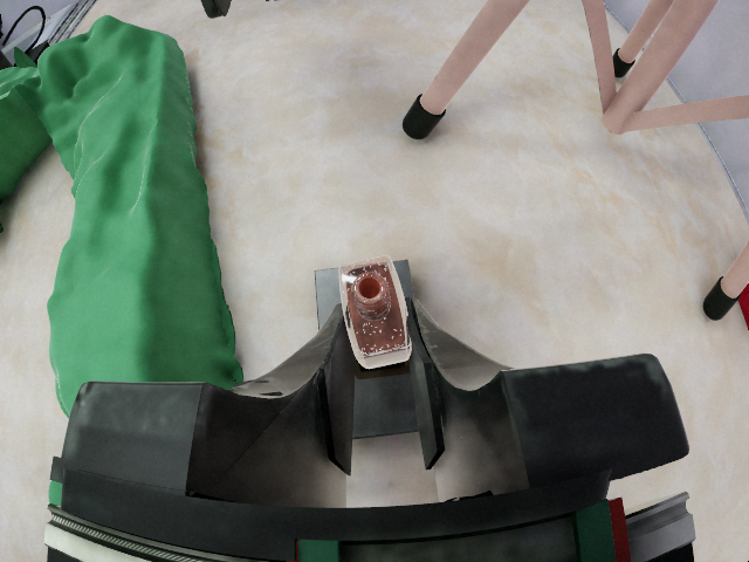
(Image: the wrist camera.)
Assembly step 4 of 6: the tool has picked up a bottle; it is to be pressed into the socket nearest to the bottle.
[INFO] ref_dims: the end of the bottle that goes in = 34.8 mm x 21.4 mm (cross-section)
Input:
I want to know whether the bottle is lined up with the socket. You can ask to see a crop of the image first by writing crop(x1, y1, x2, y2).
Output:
crop(250, 260, 450, 460)
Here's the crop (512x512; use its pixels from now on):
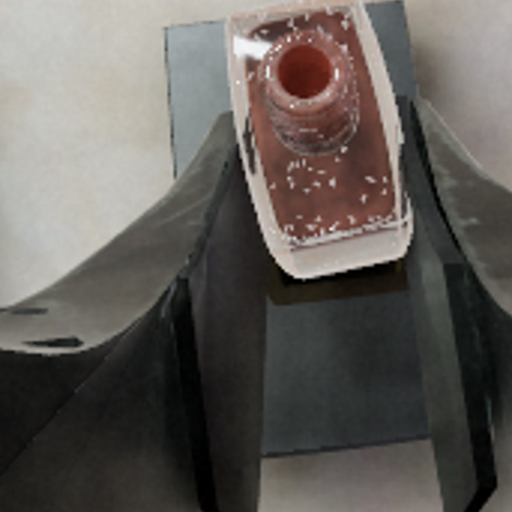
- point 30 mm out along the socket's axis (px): (325, 127)
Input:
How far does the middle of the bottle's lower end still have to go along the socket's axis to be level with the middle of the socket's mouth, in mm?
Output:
Unclear when looking along the axis: roughly 1 to 19 mm. A side view would settle it.
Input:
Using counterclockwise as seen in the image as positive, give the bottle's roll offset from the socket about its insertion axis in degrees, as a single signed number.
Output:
5
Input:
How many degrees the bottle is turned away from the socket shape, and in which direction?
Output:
5° counterclockwise
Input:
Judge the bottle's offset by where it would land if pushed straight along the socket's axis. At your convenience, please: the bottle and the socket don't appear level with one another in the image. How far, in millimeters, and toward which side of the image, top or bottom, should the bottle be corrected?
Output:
Toward the top, 2 mm
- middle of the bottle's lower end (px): (330, 173)
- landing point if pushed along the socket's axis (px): (330, 184)
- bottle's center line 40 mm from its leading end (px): (307, 85)
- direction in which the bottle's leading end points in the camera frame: [0.08, 0.39, 0.92]
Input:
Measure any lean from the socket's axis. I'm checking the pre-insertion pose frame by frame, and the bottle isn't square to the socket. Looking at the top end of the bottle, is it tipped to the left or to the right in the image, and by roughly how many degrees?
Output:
To the left, about 3°
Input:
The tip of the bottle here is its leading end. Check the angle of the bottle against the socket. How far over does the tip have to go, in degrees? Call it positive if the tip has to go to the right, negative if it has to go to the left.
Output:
-3°
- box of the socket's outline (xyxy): [249, 64, 411, 288]
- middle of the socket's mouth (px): (327, 173)
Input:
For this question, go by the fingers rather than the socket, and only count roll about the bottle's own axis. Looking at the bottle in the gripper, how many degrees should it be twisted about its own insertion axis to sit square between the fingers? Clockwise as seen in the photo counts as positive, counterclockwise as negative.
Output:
8°
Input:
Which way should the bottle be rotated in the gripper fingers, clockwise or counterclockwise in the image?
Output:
Clockwise
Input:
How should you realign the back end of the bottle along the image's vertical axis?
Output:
Tilt it down
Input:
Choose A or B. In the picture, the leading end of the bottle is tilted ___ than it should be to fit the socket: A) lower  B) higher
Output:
A
